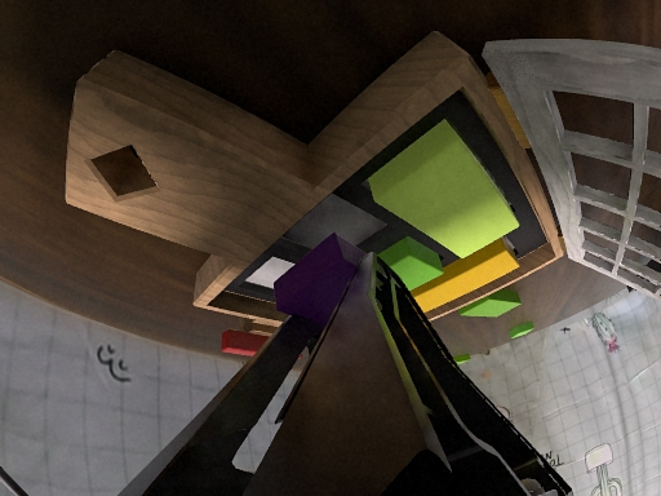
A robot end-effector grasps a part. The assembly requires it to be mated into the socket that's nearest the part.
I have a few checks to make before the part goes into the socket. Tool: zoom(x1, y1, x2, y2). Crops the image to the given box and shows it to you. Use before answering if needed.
zoom(250, 130, 490, 370)
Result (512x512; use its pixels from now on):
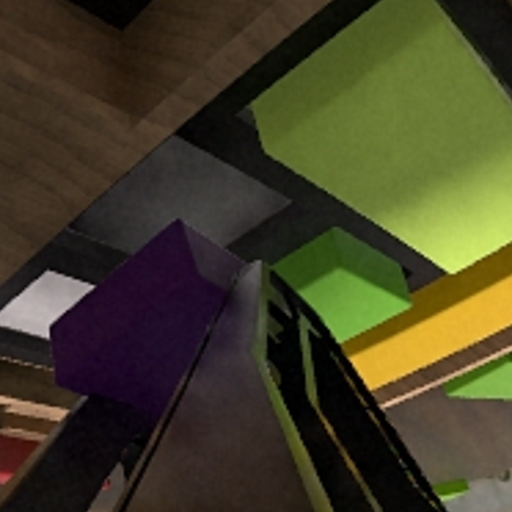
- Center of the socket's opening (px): [180, 226]
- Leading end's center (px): [171, 307]
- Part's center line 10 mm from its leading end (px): [186, 360]
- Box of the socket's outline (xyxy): [49, 133, 310, 291]
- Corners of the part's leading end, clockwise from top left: [46, 324], [176, 213], [289, 289], [167, 376]
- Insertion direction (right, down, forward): [-0.10, -0.83, 0.54]
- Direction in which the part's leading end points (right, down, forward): [-0.21, -0.71, 0.68]
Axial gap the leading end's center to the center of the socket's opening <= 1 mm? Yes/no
No
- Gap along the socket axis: 12.0 mm
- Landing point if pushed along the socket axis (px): [164, 242]
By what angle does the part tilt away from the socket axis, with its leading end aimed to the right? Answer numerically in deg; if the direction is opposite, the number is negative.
-7
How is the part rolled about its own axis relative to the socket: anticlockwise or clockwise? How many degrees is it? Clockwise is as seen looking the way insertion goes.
Clockwise, 7°
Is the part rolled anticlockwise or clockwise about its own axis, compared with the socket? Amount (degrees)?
Clockwise, 7°
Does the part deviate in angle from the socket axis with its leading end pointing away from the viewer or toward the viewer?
Away
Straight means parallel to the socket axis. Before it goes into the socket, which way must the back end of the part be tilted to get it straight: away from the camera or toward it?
The back end must be tilted 10° away from the camera.
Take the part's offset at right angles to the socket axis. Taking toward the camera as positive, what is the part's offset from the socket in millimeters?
-3.9 mm
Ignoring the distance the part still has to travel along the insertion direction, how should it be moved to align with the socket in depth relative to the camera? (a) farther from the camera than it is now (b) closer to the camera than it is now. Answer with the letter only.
b
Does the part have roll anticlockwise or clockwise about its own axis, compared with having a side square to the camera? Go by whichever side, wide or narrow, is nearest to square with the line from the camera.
Anticlockwise
